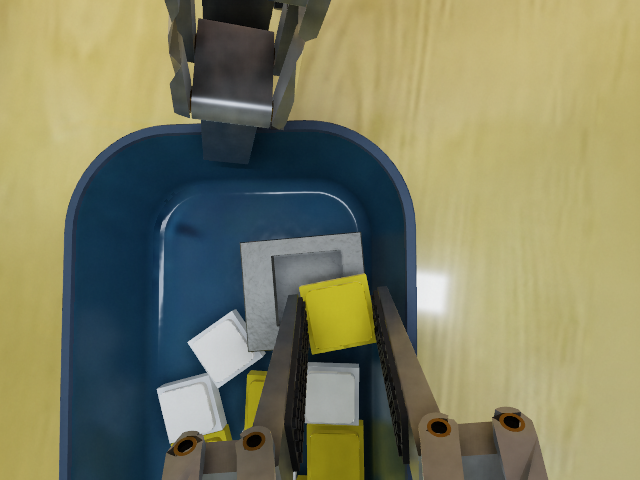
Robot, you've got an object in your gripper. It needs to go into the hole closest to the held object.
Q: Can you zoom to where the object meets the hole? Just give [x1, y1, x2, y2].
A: [170, 190, 440, 460]
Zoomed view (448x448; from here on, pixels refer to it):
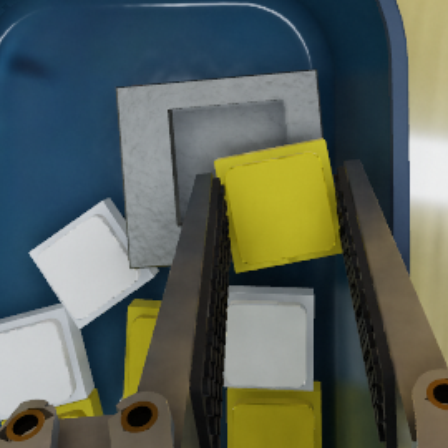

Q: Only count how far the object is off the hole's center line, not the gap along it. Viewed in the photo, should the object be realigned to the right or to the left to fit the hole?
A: Left

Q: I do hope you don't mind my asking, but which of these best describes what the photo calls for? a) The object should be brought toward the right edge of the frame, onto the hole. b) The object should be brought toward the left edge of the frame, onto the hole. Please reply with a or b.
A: b

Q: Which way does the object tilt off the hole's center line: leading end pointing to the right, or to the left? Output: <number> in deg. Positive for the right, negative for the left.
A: 0

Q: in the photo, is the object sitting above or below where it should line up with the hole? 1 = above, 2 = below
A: 2

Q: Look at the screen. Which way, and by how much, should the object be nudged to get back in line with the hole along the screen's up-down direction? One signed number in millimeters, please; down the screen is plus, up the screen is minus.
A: -10.2 mm

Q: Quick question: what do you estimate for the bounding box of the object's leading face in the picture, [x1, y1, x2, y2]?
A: [216, 137, 344, 265]

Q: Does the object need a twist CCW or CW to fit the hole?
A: It needs a 6° twist CW.

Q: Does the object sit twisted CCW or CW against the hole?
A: It sits twisted 6° CCW.

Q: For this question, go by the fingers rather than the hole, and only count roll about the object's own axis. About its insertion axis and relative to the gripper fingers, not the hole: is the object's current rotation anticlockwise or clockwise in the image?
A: anticlockwise

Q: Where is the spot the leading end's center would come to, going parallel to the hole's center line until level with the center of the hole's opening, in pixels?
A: (280, 196)

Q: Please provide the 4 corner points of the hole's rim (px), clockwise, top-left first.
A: (167, 109), (283, 98), (294, 217), (176, 226)

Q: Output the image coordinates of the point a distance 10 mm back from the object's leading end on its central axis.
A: (280, 206)

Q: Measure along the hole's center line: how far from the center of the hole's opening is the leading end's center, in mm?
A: Hard to tell when looking along the axis: roughly 5 to 27 mm. A look from the side would help.

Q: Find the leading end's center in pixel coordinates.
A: (280, 201)

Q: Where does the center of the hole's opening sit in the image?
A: (230, 162)
